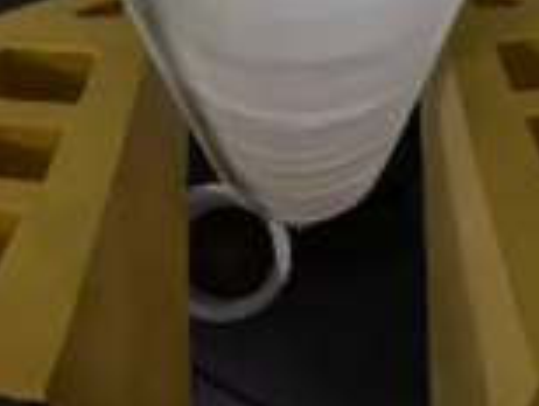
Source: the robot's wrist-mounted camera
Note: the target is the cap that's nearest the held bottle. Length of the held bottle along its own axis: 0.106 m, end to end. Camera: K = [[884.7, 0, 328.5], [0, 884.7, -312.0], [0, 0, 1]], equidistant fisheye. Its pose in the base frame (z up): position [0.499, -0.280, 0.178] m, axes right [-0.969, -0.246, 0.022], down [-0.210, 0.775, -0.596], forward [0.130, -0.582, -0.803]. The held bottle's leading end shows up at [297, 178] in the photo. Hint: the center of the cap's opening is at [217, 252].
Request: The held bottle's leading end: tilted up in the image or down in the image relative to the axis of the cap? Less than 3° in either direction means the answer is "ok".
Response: down
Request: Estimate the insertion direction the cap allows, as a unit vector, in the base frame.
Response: [0.00, 0.00, -1.00]
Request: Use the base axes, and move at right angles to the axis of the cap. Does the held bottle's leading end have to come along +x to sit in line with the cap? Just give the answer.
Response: yes
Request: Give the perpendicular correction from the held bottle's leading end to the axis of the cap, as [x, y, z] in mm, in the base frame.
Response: [9.3, 15.5, 0.0]
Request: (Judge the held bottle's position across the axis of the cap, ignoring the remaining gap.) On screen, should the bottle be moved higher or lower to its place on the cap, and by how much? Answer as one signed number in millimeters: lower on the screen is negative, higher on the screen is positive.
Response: -12.7 mm
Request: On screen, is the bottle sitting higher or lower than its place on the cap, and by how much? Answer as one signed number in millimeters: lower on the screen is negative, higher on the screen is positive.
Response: +12.7 mm
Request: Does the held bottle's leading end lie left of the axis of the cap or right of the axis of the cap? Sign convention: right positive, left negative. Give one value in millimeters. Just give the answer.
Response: 12.8
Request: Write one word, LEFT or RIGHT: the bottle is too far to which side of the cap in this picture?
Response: RIGHT
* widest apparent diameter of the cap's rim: 117 px
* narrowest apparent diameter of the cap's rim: 107 px
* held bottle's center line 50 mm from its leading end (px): [297, 71]
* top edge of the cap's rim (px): [218, 197]
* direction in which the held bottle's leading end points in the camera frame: [-0.03, 0.72, 0.70]
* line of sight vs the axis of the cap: 6°
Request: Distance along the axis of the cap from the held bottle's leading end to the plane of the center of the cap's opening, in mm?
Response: Unclear when looking along the axis: roughly 0 to 9 mm. A look from the side would help.
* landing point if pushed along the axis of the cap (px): [297, 181]
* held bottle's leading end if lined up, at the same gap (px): [213, 252]
